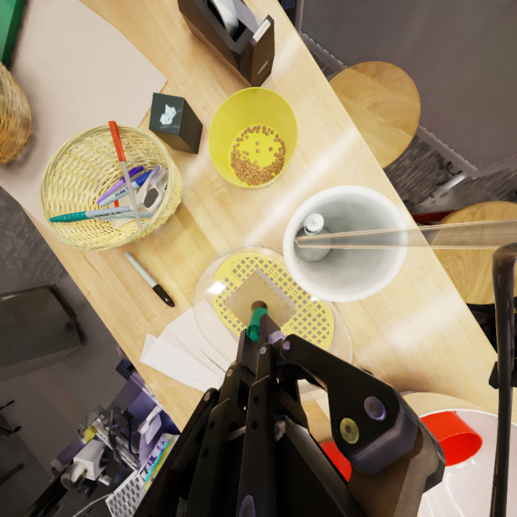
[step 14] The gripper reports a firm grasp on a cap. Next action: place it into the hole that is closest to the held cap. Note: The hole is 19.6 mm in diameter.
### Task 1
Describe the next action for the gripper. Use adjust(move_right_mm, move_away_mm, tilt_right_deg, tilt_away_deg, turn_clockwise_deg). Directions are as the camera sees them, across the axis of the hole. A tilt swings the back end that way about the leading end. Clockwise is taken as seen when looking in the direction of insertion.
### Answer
adjust(-3.4, 0.5, 0, -1, 0)
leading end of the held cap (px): (260, 315)
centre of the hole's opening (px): (259, 308)
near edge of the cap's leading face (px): (262, 307)
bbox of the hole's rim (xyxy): [251, 300, 267, 316]
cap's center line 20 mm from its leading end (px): (257, 326)
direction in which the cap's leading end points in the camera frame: [0.15, -0.13, 0.98]
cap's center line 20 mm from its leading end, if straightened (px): (257, 326)
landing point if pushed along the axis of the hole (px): (262, 309)
